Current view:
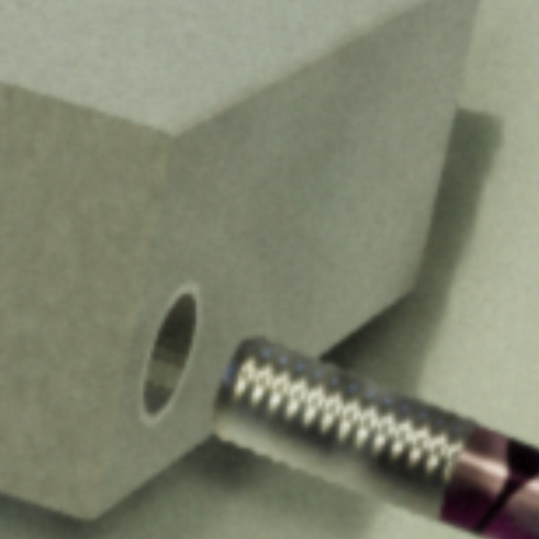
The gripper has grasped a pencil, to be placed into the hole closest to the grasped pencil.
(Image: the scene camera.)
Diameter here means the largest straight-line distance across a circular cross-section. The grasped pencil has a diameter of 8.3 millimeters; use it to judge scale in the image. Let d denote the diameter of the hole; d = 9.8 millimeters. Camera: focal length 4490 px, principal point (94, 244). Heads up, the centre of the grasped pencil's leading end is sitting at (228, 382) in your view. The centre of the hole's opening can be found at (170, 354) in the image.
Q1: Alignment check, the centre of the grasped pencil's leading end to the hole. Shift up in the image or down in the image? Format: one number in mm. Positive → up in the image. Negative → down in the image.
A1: 0.7

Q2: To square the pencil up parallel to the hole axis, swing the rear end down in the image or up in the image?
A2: up

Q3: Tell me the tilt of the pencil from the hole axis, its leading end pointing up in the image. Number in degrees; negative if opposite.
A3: 4

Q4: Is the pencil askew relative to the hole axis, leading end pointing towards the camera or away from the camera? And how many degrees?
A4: 7° towards

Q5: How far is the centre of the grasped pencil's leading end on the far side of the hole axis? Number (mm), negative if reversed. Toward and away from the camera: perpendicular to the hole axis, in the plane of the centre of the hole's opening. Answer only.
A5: -5.0

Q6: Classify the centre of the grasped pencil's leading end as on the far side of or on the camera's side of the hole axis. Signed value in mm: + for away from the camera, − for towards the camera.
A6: -5.0

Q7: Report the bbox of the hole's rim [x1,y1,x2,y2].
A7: [143, 293, 196, 415]

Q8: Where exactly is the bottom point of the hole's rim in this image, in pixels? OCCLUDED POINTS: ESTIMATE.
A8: (150, 415)

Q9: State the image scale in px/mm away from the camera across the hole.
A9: 3.8

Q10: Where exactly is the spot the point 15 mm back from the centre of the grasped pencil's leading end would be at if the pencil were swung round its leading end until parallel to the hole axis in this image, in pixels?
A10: (414, 442)

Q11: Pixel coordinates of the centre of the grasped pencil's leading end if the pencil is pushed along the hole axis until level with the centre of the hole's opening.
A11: (149, 357)
